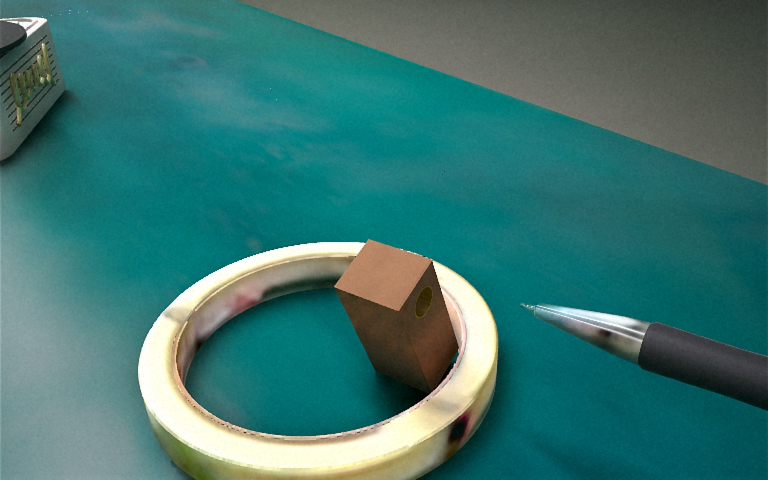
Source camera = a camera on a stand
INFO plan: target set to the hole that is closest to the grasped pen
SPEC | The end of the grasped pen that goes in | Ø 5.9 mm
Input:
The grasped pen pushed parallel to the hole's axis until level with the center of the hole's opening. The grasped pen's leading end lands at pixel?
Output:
[422, 271]
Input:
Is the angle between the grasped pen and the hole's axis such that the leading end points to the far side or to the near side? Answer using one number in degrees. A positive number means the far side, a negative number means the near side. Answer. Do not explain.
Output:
1
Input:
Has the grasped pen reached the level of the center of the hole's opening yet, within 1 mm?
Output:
No
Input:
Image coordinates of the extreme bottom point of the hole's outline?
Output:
[418, 317]
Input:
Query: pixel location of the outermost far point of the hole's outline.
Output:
[430, 304]
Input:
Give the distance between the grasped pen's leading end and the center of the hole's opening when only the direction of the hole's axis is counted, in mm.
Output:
24.3 mm
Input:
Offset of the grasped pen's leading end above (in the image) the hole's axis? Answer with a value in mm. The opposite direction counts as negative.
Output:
6.5
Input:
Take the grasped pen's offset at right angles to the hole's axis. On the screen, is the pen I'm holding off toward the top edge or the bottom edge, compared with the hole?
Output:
top
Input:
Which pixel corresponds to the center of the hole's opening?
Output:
[423, 302]
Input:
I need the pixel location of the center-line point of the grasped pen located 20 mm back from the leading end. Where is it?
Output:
[613, 334]
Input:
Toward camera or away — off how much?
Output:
5.9 mm toward the camera.
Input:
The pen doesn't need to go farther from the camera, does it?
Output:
Yes, it does.
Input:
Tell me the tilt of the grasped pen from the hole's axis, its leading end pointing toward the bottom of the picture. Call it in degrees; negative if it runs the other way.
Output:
1
